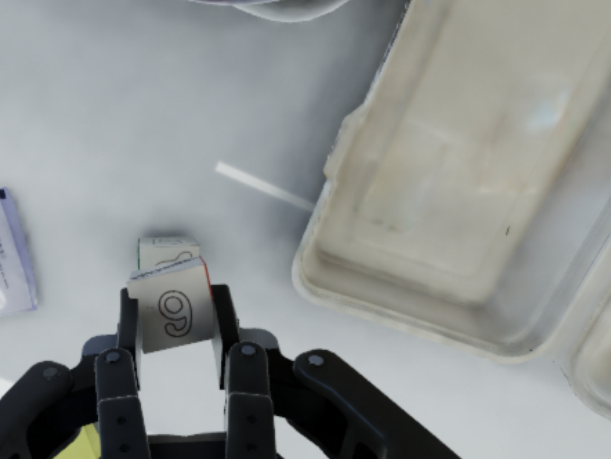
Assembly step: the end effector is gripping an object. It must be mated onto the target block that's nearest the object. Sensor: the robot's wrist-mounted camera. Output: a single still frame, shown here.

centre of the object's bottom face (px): (172,295)
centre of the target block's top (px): (169,275)
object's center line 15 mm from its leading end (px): (173,302)
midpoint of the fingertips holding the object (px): (174,304)
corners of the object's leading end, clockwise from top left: (130,271), (200,255), (214,319), (145,334)
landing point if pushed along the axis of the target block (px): (169,276)

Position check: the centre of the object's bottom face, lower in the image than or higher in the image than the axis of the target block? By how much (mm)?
0.7 mm lower

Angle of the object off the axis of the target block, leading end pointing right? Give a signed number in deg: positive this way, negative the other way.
1

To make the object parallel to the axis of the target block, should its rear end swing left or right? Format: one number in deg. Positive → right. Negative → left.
1

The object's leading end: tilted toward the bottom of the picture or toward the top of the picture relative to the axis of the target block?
down

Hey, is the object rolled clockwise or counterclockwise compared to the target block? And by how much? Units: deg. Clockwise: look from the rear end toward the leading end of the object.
12° counterclockwise

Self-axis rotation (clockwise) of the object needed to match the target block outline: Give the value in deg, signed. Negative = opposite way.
12
